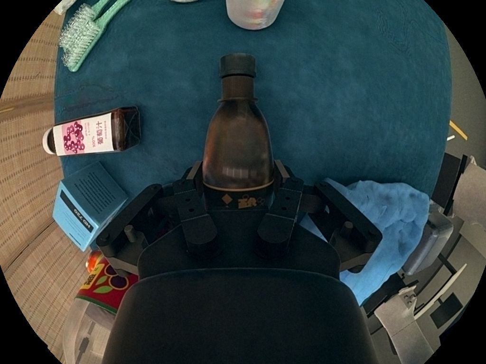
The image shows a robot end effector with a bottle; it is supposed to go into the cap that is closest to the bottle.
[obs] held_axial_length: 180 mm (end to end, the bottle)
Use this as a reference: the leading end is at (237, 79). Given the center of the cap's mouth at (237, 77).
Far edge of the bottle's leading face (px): (237, 83)
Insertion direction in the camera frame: [-0.01, -0.92, -0.39]
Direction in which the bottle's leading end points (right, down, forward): [-0.01, -0.95, -0.32]
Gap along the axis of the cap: 4.9 mm
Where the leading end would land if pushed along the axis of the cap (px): (237, 74)
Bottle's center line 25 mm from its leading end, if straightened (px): (238, 110)
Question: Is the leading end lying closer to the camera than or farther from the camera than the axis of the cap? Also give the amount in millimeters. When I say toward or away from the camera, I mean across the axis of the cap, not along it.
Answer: Hard to tell from this view: somewhere between 24.0 mm closer and 4.0 mm closer. I'd look again from closer, or from another side.
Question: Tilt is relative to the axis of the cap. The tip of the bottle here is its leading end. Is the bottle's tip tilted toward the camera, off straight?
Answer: No.
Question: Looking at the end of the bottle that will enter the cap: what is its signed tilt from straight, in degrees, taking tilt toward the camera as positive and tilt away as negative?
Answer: -4°
